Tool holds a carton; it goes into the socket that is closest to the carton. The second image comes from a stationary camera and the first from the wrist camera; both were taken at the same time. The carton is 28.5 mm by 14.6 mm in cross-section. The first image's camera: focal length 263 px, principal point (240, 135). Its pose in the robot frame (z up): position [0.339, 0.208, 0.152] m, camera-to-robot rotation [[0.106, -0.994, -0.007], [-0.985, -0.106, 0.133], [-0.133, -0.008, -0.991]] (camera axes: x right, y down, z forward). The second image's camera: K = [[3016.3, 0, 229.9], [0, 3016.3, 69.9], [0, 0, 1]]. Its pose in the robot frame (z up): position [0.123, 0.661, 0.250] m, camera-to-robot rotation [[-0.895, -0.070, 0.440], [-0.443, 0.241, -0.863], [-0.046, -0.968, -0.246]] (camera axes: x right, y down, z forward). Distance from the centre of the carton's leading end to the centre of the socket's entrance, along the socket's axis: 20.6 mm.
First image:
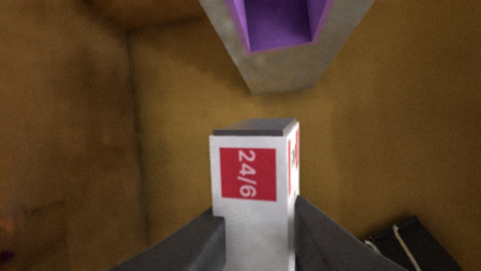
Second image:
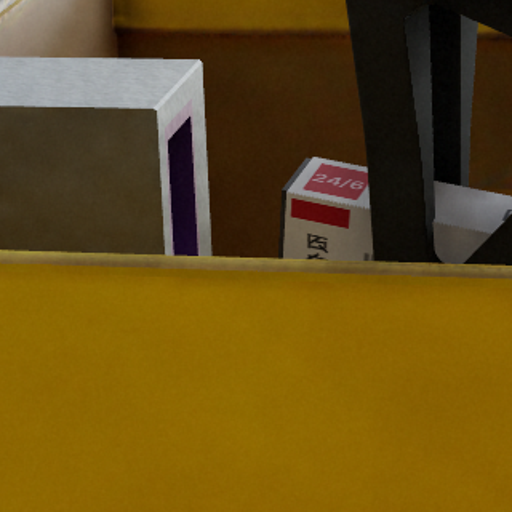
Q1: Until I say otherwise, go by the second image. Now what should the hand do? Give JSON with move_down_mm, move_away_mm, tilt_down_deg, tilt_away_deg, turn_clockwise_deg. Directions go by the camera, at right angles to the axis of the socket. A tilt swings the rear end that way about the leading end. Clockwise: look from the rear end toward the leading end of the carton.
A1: {"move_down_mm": -5.5, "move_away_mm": 5.4, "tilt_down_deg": -10, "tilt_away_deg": 3, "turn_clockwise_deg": 9}
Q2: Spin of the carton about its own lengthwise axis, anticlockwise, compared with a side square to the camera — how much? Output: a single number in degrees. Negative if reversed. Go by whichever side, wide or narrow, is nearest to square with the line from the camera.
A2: 30
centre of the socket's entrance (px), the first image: (281, 22)
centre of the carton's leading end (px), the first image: (262, 122)
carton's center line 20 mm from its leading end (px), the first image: (264, 205)
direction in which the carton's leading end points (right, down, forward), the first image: [-0.03, -0.99, -0.13]
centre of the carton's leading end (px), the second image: (290, 245)
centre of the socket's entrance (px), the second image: (183, 211)
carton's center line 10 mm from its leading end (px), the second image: (345, 256)
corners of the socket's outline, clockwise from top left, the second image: (190, 114), (199, 278), (176, 308), (167, 141)
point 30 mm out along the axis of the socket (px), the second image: (350, 215)
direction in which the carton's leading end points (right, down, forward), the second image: [-0.94, -0.18, 0.29]
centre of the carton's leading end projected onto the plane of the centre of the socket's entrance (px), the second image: (175, 242)
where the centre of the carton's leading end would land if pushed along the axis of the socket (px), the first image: (251, 34)
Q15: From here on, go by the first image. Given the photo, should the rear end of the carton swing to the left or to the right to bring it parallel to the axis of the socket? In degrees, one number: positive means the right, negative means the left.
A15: 6
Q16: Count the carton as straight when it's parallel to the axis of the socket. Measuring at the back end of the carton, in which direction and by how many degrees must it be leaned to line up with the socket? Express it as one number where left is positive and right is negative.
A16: -6°
